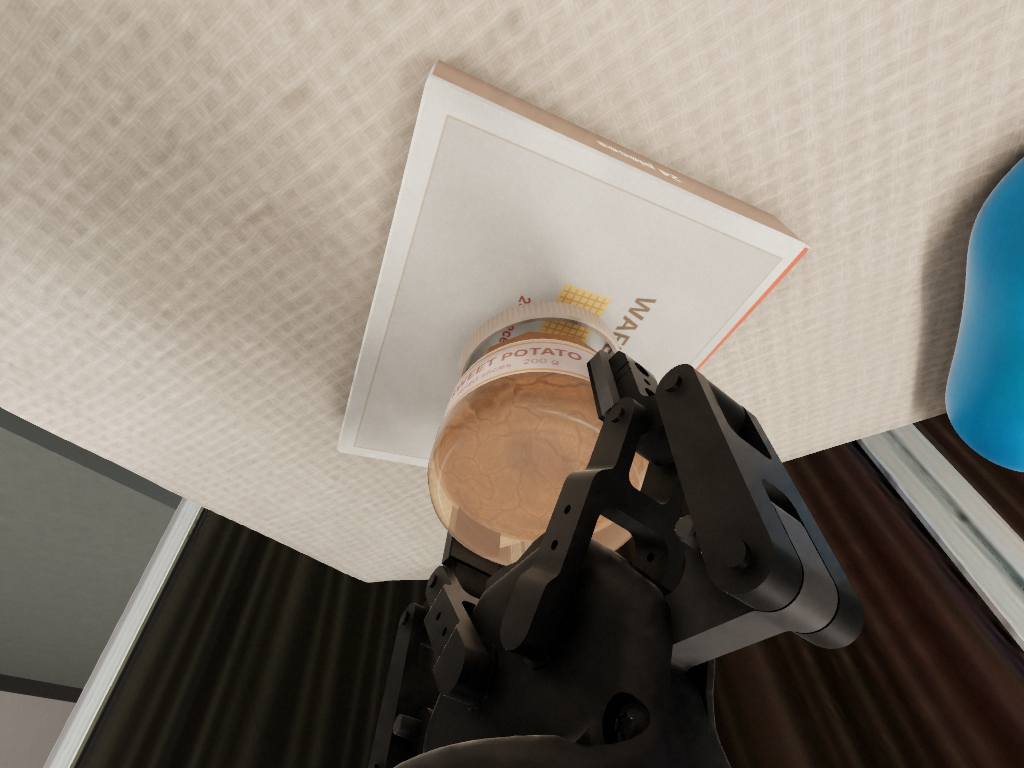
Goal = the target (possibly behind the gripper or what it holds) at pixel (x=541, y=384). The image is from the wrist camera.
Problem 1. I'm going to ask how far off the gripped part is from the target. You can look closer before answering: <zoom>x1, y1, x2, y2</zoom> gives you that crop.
<zoom>270, 220, 690, 640</zoom>
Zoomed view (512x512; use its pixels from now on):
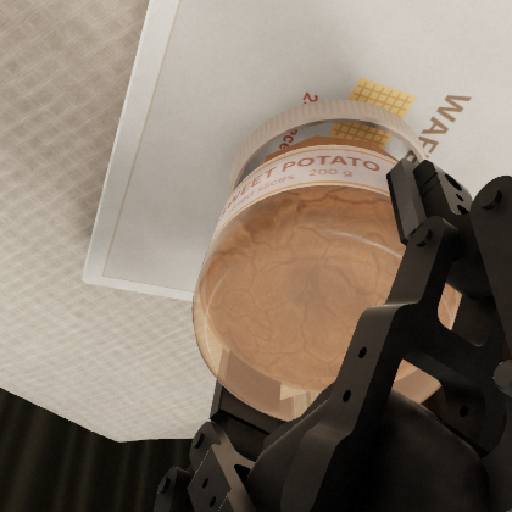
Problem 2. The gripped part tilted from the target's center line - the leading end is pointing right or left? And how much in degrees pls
right, 6°
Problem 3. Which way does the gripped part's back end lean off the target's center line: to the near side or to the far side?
near side
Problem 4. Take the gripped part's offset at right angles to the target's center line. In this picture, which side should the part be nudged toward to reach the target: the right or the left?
It should be nudged toward the right.
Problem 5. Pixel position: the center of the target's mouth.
[331, 200]
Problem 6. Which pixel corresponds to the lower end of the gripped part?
[331, 225]
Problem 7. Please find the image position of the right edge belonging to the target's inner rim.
[427, 187]
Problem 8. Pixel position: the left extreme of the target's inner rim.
[237, 213]
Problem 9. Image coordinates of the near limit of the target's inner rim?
[320, 123]
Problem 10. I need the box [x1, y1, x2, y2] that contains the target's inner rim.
[235, 122, 426, 261]
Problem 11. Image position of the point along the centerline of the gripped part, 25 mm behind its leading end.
[330, 263]
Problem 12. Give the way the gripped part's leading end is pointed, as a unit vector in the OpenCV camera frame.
[0.09, -0.50, 0.86]
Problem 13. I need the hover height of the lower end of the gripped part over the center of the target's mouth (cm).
1.40 cm
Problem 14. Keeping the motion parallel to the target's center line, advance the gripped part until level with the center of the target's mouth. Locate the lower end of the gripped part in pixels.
[328, 200]
